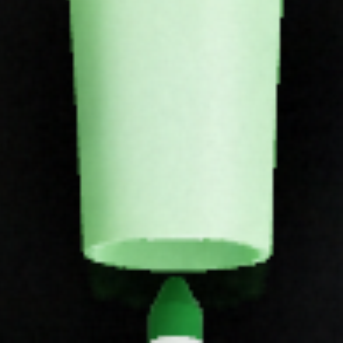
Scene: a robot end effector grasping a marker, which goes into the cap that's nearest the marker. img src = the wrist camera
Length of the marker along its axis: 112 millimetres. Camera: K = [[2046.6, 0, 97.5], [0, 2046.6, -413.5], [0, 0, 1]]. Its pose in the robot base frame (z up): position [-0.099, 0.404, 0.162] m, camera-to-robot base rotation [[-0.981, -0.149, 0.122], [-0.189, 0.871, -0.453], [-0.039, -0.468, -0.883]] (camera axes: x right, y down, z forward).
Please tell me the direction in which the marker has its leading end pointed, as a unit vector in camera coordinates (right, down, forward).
[0.02, -0.70, 0.72]

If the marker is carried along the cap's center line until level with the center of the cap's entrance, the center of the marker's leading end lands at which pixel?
(174, 253)

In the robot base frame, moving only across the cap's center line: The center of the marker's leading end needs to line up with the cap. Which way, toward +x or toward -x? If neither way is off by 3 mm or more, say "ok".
ok

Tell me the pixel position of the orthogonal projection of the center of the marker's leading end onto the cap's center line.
(177, 281)

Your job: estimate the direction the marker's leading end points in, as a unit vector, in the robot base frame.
[0.17, -0.94, -0.31]

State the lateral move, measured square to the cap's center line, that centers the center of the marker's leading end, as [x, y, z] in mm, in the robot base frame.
[-0.2, 0.0, -0.4]

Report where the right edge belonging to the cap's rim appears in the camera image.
(262, 254)

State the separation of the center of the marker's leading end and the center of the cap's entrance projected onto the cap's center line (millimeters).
2.1

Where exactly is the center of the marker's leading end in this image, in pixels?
(175, 280)

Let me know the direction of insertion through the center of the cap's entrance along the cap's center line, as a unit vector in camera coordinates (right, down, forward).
[0.01, -0.88, 0.47]

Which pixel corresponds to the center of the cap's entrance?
(176, 254)

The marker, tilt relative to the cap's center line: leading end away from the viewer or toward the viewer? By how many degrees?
18° away

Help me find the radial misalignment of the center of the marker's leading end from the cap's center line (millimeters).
0.4
